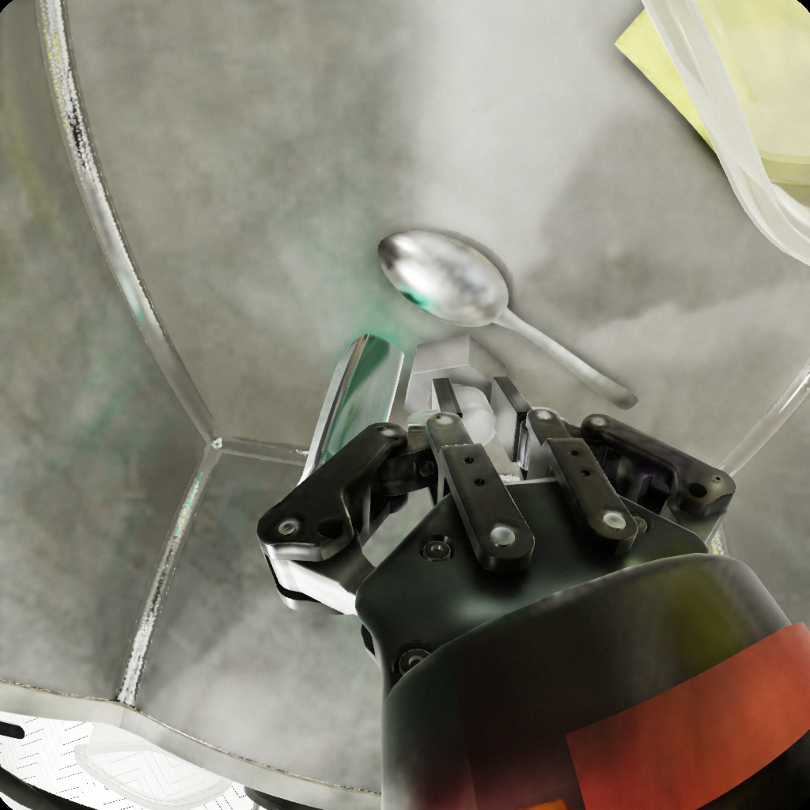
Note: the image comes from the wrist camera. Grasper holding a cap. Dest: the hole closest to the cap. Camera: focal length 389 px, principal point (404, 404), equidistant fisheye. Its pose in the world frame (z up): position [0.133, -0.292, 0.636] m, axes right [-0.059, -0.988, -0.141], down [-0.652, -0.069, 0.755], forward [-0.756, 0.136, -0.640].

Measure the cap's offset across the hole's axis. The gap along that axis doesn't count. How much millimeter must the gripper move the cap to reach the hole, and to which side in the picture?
4.8 mm to the left
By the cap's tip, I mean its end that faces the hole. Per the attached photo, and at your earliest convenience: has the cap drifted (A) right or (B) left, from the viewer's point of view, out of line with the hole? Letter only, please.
A
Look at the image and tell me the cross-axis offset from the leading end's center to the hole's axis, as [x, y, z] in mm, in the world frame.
[-1.4, 4.8, 0.0]
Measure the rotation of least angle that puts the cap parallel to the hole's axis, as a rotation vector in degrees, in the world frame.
[-14, -17, 0]
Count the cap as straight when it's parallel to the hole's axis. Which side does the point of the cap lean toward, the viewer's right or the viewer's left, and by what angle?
The viewer's left, 14°
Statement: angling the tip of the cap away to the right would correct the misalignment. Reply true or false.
true
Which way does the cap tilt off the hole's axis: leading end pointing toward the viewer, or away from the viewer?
Away
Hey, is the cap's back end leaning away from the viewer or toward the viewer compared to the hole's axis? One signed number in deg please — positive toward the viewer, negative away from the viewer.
17
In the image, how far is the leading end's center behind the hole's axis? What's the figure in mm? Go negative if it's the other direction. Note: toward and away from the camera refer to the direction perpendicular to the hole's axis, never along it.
-1.4
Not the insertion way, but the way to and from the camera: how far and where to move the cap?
1.4 mm farther from the camera
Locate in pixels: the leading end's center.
(463, 407)
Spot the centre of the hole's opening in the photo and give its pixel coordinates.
(453, 402)
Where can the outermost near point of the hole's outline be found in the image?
(454, 383)
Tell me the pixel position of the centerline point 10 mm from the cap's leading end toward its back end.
(468, 419)
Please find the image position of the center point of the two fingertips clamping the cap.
(468, 401)
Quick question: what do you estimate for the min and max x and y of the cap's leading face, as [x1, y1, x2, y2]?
[438, 386, 487, 428]
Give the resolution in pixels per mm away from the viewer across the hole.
1.4
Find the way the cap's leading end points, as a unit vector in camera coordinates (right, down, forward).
[-0.09, -0.53, 0.85]
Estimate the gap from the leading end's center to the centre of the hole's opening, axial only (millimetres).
4.4
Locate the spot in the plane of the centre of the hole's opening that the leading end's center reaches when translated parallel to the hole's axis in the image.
(463, 400)
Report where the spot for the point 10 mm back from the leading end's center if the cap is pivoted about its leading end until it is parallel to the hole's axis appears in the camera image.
(462, 424)
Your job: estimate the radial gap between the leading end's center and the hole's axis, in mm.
5.0
